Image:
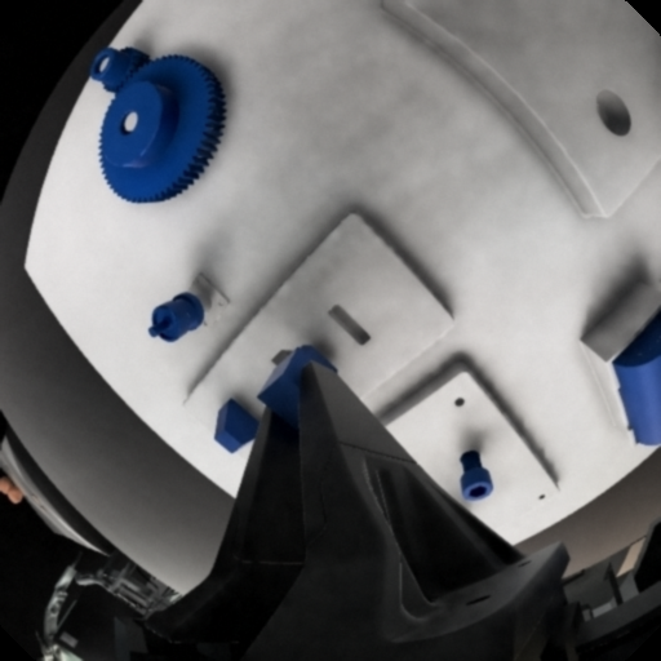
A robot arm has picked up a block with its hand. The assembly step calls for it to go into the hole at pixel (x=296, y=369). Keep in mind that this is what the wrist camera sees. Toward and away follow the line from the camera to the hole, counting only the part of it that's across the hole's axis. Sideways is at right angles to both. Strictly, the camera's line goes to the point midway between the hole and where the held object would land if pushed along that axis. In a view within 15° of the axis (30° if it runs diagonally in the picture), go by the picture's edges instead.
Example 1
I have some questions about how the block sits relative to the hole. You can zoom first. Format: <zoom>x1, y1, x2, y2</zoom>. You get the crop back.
<zoom>260, 290, 420, 450</zoom>
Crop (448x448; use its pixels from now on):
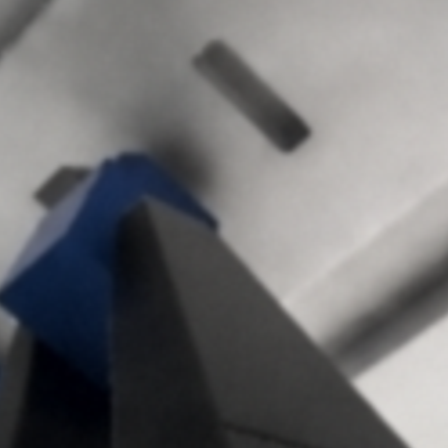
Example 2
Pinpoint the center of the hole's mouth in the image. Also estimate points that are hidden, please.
[104, 221]
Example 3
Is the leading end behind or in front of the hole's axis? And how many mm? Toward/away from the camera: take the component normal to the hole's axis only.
In front, 8.8 mm
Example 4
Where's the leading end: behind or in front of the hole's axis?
In front
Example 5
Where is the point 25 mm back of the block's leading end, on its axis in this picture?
[108, 334]
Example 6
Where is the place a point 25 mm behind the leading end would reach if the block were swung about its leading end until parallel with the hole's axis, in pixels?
[105, 327]
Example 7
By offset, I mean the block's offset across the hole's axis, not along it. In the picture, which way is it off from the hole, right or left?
right
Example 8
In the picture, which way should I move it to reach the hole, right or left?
left
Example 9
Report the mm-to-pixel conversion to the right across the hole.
7.6
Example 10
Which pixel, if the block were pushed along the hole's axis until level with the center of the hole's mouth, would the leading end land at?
[168, 189]
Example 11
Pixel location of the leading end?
[160, 207]
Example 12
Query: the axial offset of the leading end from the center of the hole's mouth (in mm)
4.7 mm
